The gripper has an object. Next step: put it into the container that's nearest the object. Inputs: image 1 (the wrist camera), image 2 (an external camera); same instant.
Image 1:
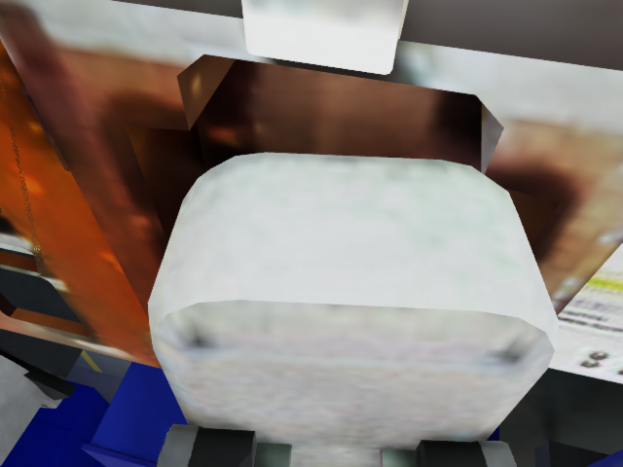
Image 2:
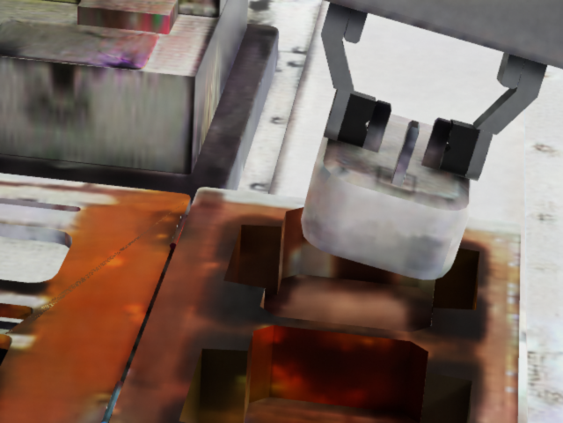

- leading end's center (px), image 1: (337, 292)
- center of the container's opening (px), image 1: (325, 229)
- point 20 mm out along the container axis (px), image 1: (305, 298)
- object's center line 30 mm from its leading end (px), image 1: (337, 433)
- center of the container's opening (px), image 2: (355, 265)
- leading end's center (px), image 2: (377, 225)
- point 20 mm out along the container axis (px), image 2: (359, 218)
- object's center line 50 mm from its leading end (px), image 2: (416, 103)
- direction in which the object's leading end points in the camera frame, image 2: [-0.26, 0.87, 0.41]
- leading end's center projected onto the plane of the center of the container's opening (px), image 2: (373, 266)
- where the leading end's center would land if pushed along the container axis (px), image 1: (351, 232)

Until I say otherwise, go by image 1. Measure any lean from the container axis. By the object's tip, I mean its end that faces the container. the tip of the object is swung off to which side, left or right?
left

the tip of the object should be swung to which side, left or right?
right

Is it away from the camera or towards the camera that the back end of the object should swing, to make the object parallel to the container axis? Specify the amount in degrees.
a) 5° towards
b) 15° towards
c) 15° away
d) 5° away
d

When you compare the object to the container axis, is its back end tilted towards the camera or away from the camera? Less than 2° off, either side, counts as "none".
towards

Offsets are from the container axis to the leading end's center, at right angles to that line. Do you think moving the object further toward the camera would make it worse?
Yes

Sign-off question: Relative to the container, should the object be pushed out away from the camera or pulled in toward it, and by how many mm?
Out away from the camera, 1.4 mm

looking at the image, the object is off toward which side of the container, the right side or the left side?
the right side

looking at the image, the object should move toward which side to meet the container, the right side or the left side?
the left side

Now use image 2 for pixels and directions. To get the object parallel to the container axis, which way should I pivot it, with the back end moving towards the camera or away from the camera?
towards
